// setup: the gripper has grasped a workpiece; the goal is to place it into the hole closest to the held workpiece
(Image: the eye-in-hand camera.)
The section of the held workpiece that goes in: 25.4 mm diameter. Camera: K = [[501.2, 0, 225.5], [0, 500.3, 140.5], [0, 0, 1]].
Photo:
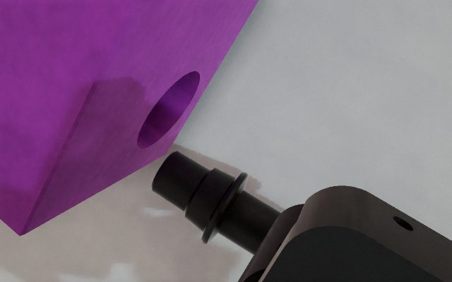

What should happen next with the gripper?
Tilt the workpiece's tail end 7° down in the image, pivoting on its leading end. Move the workpiece 16 mm up in the image and 3 mm farther from the camera. Then slide it straight in.
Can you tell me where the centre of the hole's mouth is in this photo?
x=169, y=110
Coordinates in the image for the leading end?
x=163, y=170
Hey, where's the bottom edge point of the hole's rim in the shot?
x=139, y=148
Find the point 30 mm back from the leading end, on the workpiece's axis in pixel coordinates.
x=245, y=220
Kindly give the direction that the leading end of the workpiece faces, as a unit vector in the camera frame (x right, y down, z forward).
[-0.85, -0.50, 0.14]
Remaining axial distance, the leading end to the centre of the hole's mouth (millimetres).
12 mm
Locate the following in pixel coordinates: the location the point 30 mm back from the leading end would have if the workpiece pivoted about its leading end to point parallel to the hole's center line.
x=239, y=230
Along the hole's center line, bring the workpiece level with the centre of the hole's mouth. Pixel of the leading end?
x=136, y=147
